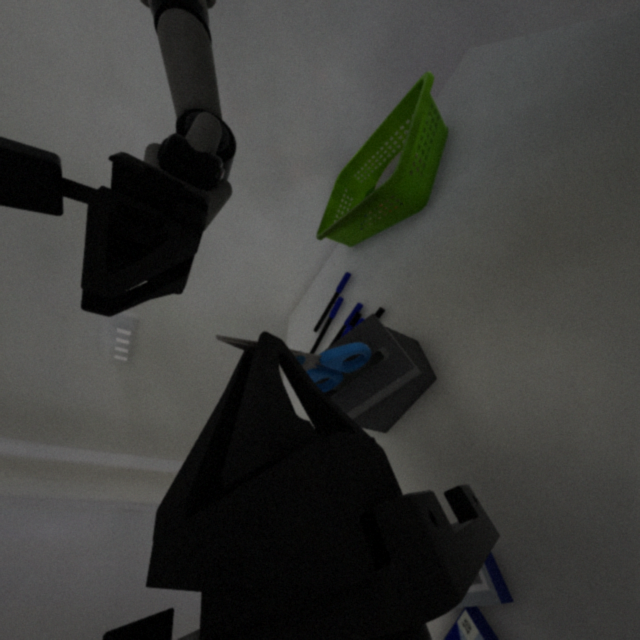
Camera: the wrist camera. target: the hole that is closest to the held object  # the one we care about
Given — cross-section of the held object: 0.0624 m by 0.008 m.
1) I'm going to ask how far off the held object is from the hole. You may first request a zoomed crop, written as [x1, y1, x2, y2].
[140, 230, 440, 530]
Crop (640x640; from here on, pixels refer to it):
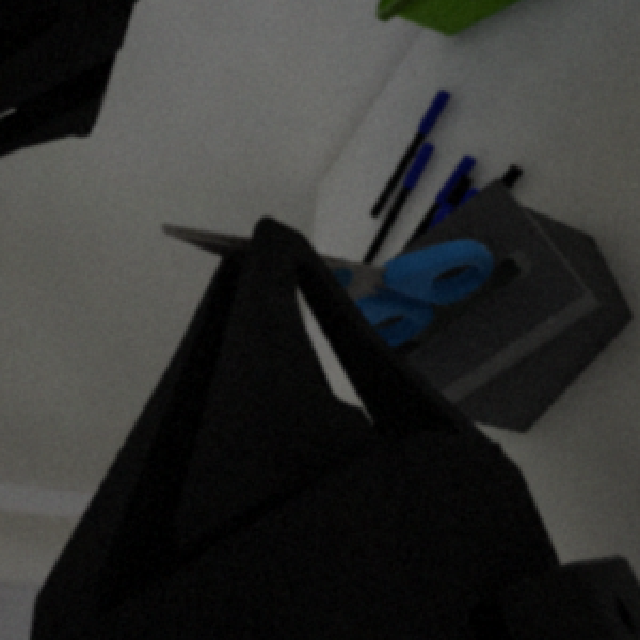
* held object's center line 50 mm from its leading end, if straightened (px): [387, 290]
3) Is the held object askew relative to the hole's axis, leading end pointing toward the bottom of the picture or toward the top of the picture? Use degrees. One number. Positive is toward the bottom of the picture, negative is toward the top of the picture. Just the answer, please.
0
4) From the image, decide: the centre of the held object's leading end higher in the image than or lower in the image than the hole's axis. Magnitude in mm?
higher, 0.5 mm
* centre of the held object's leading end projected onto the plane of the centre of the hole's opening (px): [446, 305]
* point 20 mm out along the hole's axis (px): [435, 304]
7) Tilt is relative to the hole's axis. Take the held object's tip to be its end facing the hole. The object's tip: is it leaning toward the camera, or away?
toward
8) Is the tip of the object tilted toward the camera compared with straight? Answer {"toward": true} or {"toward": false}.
{"toward": true}
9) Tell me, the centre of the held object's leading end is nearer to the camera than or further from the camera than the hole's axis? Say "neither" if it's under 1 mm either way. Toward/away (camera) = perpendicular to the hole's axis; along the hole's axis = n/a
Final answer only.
further
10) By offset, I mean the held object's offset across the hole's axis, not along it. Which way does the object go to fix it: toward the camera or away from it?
Toward the camera, 3.5 mm.
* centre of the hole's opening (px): [454, 308]
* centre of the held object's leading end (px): [443, 304]
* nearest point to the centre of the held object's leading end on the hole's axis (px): [450, 308]
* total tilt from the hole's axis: 5°
